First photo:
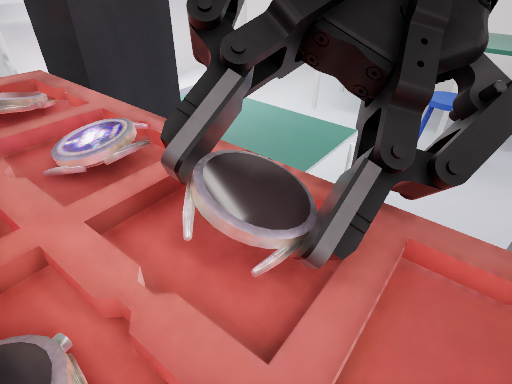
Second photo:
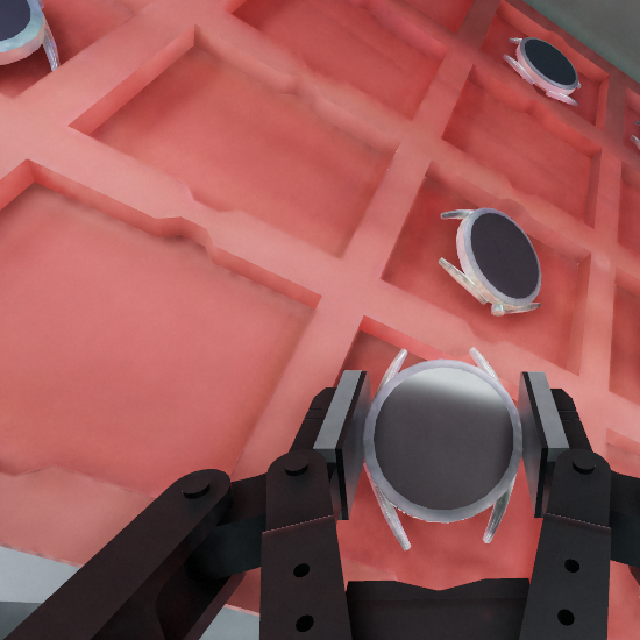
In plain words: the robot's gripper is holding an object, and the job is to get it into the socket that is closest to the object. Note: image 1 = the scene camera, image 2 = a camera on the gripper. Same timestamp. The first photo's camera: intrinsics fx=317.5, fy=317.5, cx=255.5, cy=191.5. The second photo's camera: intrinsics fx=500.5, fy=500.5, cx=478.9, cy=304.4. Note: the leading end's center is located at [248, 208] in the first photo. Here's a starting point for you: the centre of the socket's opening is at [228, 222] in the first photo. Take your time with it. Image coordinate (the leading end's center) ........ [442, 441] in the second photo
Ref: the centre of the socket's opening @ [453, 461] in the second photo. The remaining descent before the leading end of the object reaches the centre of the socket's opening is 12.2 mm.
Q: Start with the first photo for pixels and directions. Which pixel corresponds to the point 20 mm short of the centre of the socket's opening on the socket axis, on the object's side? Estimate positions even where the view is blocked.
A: [227, 181]
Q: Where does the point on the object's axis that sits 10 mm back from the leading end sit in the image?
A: [258, 187]
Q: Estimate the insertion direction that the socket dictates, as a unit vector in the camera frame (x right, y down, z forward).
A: [-0.02, 0.81, 0.58]
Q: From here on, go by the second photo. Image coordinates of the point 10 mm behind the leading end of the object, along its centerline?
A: [445, 434]
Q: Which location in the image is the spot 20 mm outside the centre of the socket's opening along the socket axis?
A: [482, 446]
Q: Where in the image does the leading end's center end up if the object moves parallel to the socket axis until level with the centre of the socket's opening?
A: [426, 450]
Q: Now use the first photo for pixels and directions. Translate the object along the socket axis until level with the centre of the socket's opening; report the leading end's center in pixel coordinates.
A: [248, 232]
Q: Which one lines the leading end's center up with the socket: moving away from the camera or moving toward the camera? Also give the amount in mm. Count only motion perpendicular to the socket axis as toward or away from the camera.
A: away, 6 mm
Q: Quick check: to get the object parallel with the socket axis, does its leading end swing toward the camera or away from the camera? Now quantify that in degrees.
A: toward, 3 degrees
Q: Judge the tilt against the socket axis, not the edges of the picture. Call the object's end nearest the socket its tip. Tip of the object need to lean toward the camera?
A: Yes
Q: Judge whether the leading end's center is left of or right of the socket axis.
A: right
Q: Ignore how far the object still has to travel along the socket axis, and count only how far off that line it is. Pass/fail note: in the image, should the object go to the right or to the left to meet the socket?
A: To the left
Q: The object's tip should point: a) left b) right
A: b
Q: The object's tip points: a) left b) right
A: a
